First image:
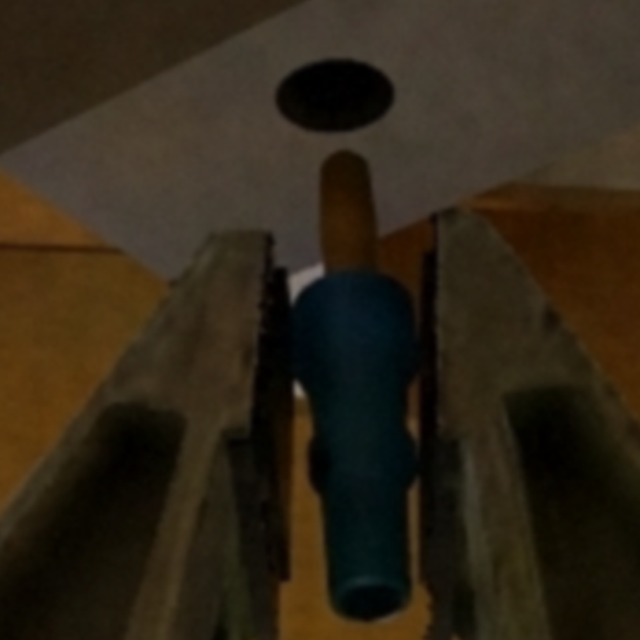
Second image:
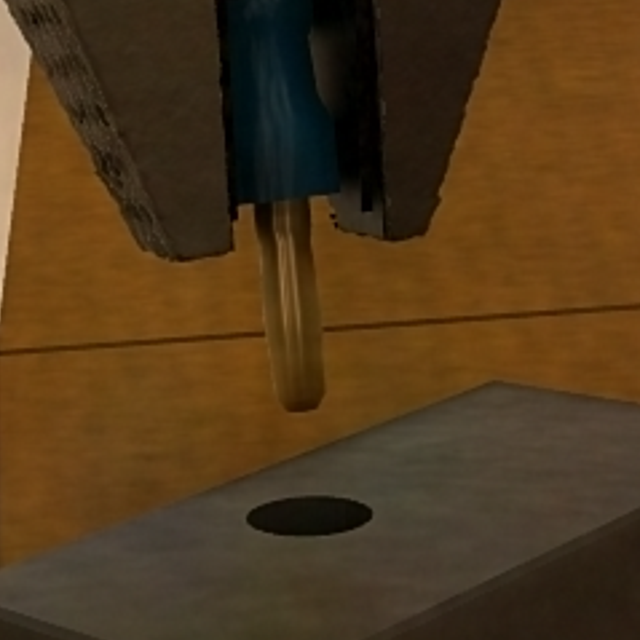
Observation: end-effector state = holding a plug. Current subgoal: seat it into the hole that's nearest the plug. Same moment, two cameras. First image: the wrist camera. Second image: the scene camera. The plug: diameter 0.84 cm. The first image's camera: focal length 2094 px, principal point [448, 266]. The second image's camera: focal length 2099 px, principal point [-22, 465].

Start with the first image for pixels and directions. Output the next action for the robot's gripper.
Tilt the plug's tail end 10 degrees to the far side, pivoting on its leading end. Move the plug 1.8 mm to the far side. Then guide it straight in.
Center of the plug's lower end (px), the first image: [344, 158]
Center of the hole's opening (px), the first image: [335, 97]
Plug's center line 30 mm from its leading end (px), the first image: [363, 484]
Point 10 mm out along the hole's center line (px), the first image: [342, 204]
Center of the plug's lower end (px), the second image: [302, 412]
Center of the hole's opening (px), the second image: [309, 515]
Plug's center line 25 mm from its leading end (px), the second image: [266, 59]
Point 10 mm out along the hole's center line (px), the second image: [303, 381]
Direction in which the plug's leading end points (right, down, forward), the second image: [0.12, 0.99, 0.12]
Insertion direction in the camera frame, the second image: [0.09, 0.95, 0.29]
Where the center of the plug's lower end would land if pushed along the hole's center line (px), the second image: [306, 507]
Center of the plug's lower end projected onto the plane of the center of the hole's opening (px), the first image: [338, 81]
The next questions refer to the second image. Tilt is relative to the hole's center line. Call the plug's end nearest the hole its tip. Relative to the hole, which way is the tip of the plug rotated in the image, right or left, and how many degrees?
Right, 3 degrees
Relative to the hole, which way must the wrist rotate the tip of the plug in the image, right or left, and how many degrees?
Left, 3 degrees
